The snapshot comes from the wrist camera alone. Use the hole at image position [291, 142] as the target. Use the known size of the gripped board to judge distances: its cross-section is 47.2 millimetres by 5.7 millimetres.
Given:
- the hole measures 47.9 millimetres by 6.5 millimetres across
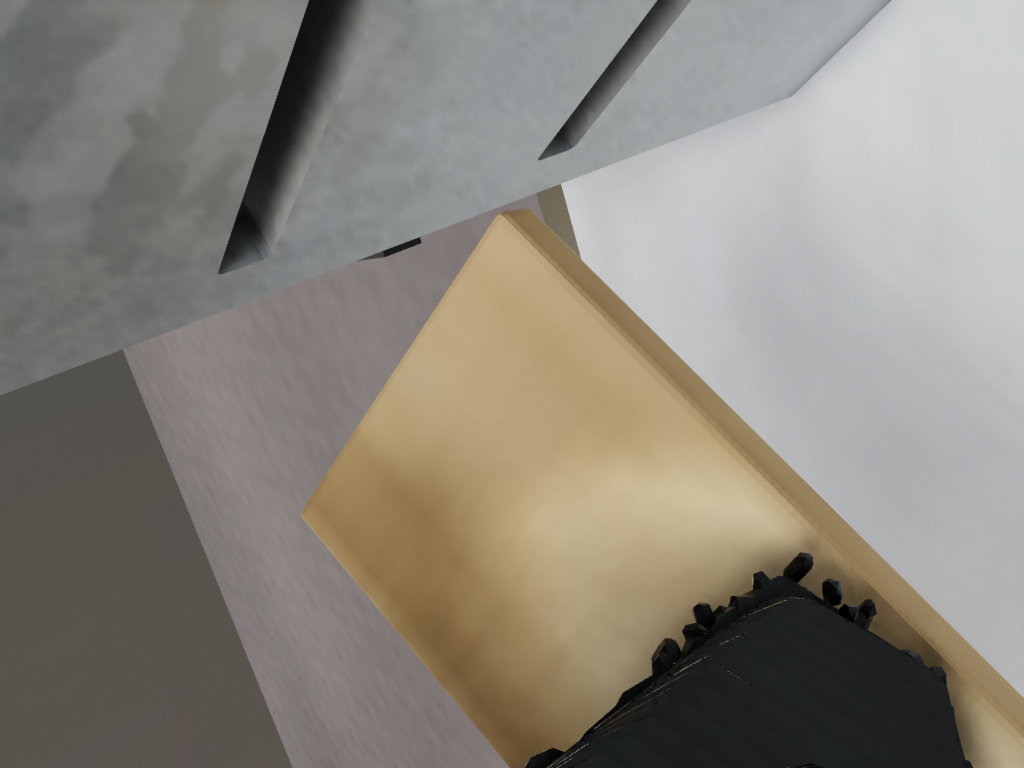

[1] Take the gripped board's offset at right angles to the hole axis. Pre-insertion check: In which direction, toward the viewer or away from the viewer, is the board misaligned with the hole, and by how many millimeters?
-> Away from the viewer, 24.6 mm
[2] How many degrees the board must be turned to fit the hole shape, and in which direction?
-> 23.2° counterclockwise
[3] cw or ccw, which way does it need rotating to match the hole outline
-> ccw
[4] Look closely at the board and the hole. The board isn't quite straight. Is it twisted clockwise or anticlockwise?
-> clockwise
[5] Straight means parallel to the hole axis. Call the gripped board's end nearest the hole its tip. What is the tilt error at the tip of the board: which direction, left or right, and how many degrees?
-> Left, 11.7°
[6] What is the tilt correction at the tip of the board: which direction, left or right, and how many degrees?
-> Right, 11.7°
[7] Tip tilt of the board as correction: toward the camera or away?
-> As correction, the tip should be tilted 8.8° toward the camera.
